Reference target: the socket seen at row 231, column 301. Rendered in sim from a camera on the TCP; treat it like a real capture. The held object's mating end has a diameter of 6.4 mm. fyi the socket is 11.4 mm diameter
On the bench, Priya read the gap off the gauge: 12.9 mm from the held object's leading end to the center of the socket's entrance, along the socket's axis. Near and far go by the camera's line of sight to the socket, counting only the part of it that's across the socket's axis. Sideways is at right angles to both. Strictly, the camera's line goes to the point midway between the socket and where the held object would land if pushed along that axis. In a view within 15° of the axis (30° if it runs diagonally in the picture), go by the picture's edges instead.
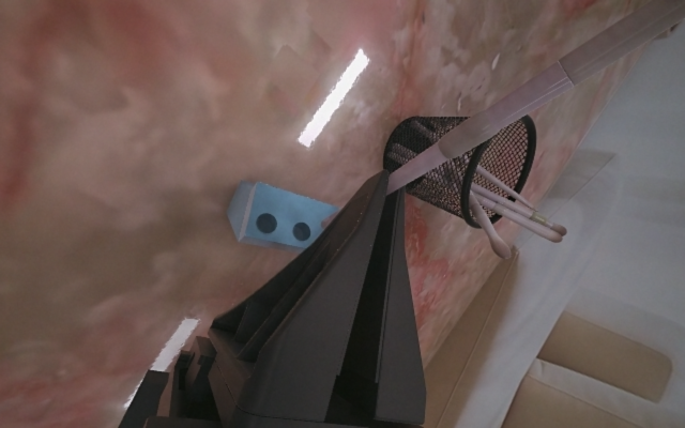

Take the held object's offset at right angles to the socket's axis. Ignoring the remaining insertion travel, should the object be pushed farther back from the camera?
No.
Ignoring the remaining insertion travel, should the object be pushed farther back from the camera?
No.
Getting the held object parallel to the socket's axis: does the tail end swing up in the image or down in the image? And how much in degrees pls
down, 4°
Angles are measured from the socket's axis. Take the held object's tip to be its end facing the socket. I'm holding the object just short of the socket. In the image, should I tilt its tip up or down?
Up
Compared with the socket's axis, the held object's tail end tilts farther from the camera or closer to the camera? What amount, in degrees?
farther, 5°
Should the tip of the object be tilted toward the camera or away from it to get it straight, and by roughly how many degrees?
Away from the camera, 5°
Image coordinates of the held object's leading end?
[323, 226]
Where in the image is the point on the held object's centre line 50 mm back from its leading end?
[384, 188]
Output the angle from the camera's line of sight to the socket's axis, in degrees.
26°
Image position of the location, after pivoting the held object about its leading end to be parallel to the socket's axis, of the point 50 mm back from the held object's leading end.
[382, 199]
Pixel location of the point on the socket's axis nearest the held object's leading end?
[311, 226]
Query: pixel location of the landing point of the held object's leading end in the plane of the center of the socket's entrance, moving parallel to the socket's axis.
[313, 230]
